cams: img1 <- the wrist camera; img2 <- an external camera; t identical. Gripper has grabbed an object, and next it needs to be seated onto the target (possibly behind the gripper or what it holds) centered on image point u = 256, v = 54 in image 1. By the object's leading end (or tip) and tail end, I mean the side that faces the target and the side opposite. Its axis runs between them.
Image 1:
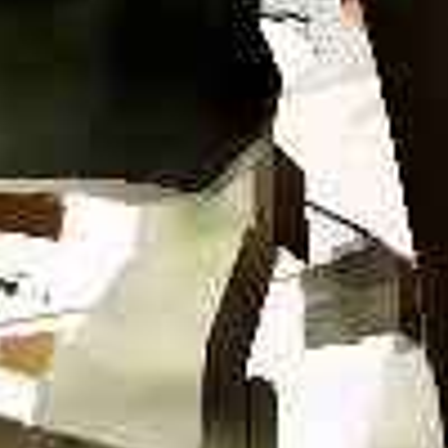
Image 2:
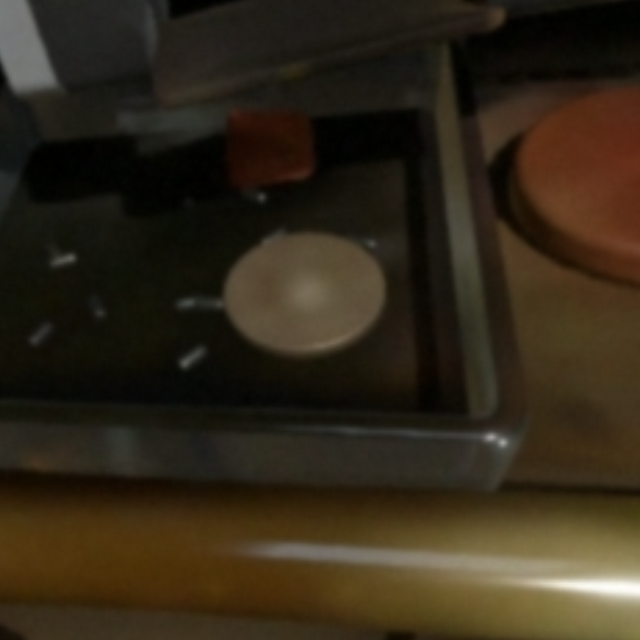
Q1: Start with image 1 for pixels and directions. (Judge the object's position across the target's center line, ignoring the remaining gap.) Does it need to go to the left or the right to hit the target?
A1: left
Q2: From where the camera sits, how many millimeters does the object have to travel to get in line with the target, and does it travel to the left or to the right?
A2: 4.5 mm, to the left
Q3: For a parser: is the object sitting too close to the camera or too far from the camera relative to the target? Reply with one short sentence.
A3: It is too far from the camera.
